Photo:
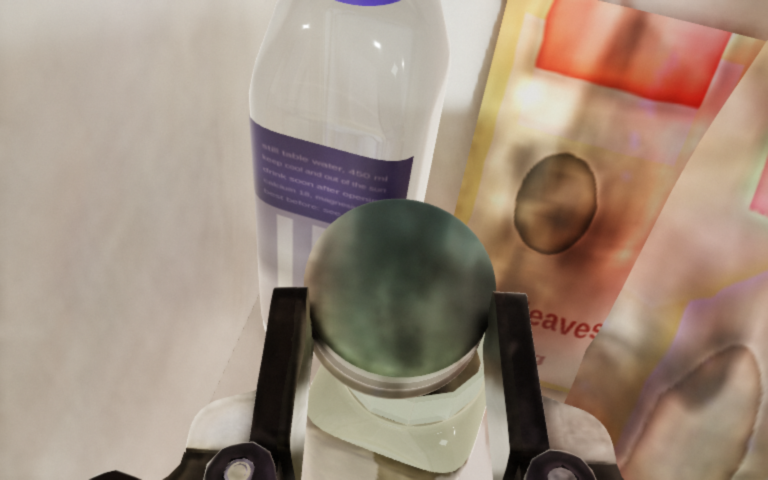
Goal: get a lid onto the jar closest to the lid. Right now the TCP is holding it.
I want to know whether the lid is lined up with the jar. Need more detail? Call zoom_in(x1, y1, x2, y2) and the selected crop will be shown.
zoom_in(180, 80, 580, 480)
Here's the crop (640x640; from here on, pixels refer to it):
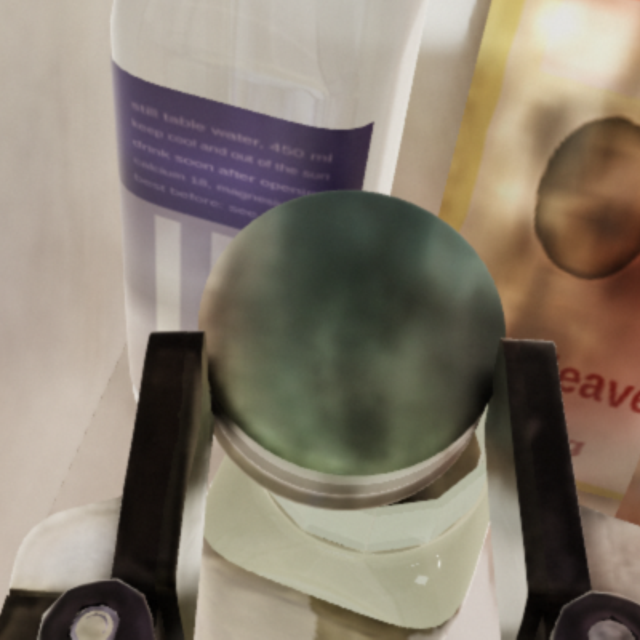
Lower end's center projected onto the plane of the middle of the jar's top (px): (339, 388)
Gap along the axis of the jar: 6.4 mm
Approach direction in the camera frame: [-0.08, 0.63, 0.77]
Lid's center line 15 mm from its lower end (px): (350, 324)
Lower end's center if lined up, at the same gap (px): (385, 378)
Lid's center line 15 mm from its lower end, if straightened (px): (352, 306)
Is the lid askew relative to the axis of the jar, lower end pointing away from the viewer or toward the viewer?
Away
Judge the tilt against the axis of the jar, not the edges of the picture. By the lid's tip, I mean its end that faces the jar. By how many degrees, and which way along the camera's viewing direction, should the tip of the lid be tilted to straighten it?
11.2° toward the camera
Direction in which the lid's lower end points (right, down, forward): [-0.06, 0.47, 0.88]
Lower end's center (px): (342, 365)
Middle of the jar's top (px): (380, 400)
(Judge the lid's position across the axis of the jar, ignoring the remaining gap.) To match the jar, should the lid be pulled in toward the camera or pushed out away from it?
Pulled in
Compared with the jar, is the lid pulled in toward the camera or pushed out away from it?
Pushed out
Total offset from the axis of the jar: 6.7 mm
